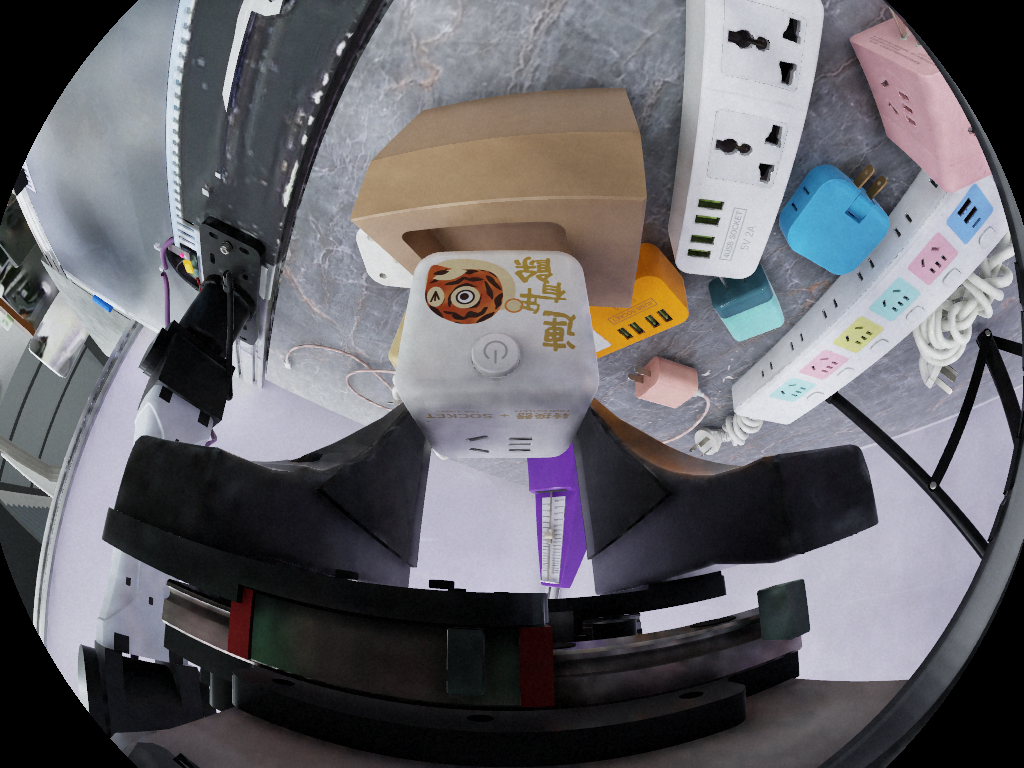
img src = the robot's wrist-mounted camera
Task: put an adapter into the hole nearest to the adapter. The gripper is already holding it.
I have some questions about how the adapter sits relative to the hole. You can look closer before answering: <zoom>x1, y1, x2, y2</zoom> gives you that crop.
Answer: <zoom>330, 120, 720, 510</zoom>
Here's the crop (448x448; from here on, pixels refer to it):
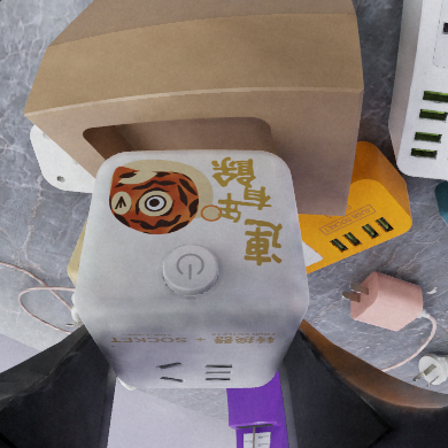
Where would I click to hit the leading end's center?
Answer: (195, 204)
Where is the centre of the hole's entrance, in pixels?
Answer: (192, 167)
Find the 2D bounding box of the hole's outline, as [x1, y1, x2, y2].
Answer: [75, 116, 285, 202]
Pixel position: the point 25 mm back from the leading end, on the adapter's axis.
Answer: (194, 265)
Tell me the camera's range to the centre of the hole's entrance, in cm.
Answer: 15.6 cm
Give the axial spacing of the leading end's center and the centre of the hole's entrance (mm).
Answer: 15
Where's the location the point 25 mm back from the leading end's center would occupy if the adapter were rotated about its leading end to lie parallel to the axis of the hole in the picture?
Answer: (186, 274)
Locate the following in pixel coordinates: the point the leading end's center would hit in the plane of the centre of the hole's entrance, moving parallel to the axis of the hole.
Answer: (200, 166)
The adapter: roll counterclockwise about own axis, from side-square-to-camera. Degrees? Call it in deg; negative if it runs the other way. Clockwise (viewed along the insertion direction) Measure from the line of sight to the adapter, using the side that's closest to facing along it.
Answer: +2
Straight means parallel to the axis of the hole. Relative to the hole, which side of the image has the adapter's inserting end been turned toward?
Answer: Left
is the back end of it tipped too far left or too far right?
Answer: right
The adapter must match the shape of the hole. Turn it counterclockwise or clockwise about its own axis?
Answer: Counterclockwise
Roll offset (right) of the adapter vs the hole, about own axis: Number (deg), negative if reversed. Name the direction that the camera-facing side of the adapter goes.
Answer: +13
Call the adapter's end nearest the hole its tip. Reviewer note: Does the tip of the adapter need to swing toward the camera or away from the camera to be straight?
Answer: The tip needs to swing 19° toward the camera.
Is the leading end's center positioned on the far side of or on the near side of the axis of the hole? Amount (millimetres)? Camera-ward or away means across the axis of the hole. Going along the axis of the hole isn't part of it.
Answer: 1 mm to the near side
